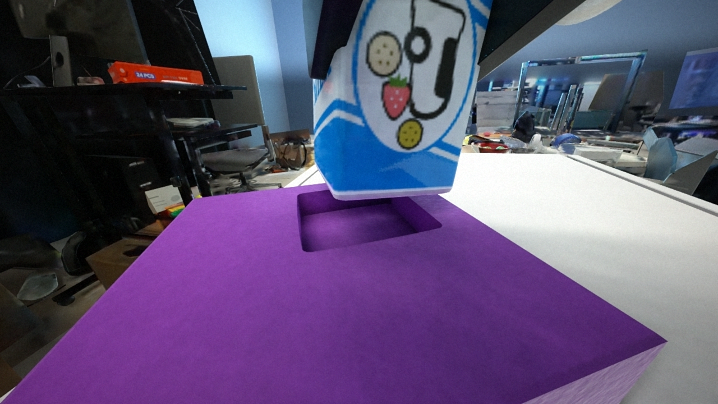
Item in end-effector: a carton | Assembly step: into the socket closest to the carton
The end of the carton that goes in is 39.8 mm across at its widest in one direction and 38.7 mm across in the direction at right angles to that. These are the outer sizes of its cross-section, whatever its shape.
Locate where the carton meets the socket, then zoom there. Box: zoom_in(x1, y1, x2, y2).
zoom_in(150, 0, 550, 400)
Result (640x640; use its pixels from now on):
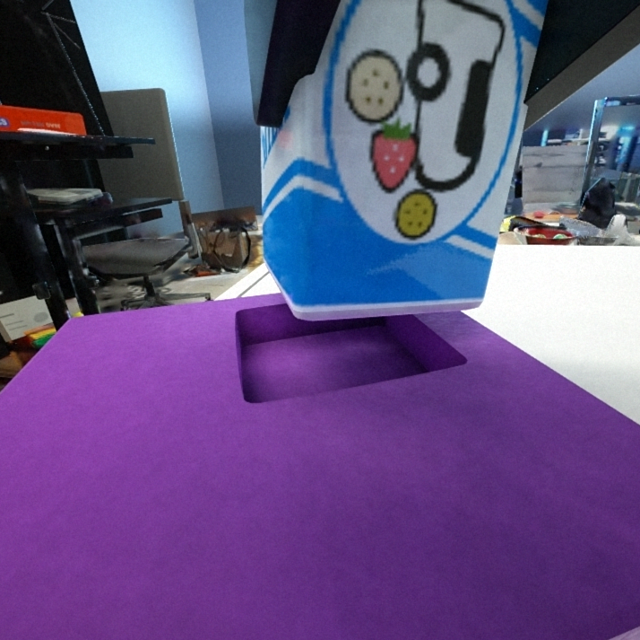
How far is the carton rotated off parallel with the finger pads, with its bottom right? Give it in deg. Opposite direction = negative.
+1
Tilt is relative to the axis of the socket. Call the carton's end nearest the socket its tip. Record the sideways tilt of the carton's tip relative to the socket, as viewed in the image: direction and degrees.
Left, 5°
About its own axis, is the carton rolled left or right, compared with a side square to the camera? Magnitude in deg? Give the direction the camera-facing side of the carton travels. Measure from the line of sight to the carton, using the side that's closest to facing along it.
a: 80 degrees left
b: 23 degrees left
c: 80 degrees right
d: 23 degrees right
d
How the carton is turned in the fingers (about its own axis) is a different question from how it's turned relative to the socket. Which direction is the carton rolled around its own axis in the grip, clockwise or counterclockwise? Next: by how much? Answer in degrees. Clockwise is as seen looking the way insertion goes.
1 degree clockwise
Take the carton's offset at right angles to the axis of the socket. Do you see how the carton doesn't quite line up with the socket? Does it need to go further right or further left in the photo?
It needs to go further left.
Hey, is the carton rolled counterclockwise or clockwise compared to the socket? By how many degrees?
2 degrees counterclockwise
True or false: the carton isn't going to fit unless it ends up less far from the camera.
True
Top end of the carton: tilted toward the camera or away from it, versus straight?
Away
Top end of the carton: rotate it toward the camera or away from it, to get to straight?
Toward
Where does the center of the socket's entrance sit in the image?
[333, 332]
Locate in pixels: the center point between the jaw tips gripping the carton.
[377, 99]
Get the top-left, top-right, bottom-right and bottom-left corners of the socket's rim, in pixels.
[233, 309], [383, 290], [474, 364], [240, 408]
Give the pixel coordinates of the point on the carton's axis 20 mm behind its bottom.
[367, 192]
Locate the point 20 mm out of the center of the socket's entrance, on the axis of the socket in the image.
[329, 242]
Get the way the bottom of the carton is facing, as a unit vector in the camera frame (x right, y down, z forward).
[-0.06, 0.92, 0.39]
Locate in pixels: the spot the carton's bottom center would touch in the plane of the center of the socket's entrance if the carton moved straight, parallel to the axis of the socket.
[359, 321]
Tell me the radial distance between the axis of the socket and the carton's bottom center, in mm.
8
